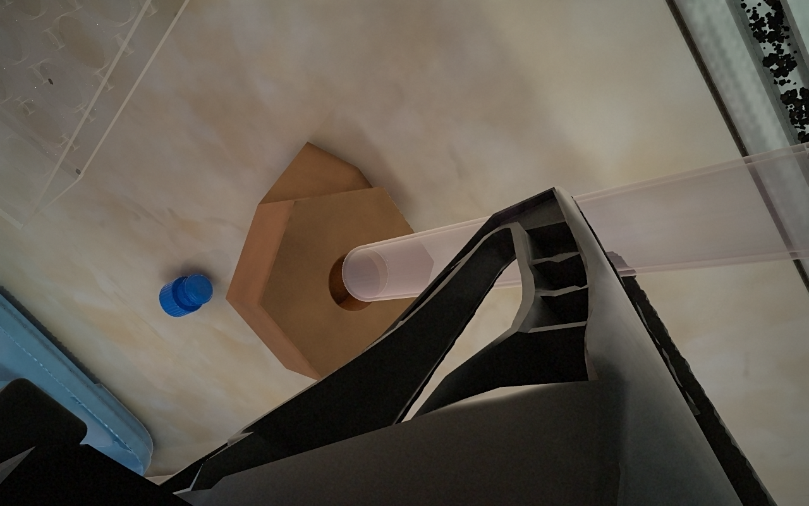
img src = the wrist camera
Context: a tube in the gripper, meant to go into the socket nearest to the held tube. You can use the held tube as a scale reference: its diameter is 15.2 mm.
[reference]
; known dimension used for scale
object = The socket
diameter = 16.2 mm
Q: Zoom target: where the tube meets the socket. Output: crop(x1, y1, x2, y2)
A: crop(300, 200, 500, 400)
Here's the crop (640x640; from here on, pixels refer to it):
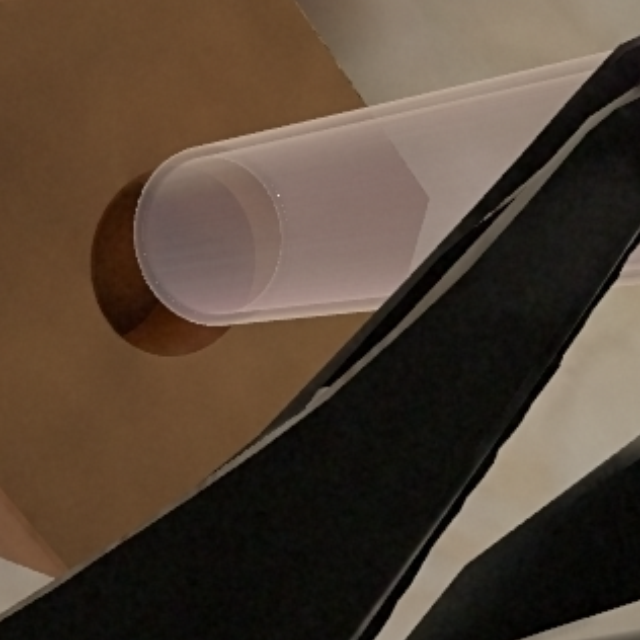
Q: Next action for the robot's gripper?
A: Tilt the tube's back end 7° down in the image, pivoting on its leading end. Shift the tube 2 mm down in the image and 2 mm toward the camera. Then push it straight in.
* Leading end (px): x=213, y=235
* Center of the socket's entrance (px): x=175, y=261
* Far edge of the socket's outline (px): x=255, y=266
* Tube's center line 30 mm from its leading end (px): x=421, y=201
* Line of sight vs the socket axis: 30°
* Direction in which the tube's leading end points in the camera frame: [-0.55, 0.11, 0.83]
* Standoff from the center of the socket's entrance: 3 mm
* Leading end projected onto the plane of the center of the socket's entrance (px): x=195, y=234
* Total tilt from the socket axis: 7°
